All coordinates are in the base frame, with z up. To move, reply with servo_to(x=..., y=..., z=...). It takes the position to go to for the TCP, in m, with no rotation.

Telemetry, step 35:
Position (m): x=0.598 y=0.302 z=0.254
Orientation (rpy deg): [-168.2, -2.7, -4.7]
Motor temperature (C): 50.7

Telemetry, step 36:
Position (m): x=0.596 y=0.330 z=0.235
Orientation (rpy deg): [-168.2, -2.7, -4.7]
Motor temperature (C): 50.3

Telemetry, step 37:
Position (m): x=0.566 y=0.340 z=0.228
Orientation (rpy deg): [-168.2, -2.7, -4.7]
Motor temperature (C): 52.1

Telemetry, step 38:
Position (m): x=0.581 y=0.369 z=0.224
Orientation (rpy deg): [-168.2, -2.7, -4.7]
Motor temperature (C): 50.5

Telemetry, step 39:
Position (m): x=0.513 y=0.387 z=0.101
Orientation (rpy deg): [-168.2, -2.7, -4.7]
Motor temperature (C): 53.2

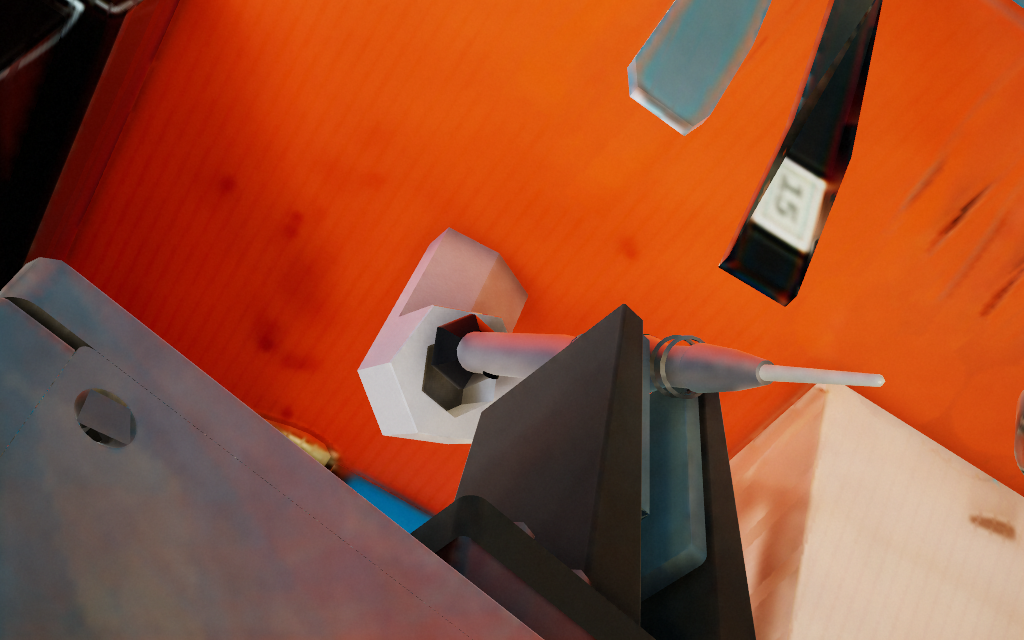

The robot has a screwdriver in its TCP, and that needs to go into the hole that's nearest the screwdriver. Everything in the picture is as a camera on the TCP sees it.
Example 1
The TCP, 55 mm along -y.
servo_to(x=0.513, y=0.332, z=0.101)
